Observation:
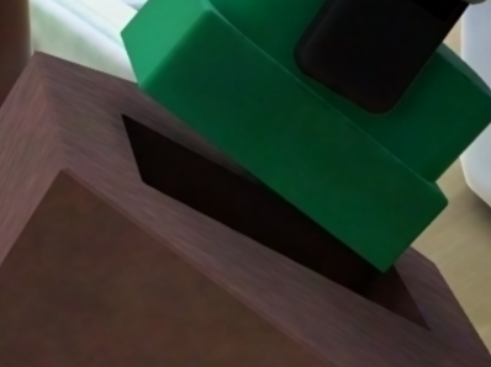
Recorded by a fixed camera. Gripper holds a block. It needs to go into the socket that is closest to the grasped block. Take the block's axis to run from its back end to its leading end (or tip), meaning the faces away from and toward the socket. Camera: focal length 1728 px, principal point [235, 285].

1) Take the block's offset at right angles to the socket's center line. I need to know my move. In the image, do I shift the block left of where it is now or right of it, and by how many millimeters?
Right of it, 11 mm

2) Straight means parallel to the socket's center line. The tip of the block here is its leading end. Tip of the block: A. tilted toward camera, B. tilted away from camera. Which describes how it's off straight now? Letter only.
A

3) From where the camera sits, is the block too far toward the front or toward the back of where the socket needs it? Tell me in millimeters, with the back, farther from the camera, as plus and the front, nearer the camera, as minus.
+9 mm

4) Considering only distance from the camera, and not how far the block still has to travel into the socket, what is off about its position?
It is too far from the camera

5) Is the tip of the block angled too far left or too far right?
Too far left
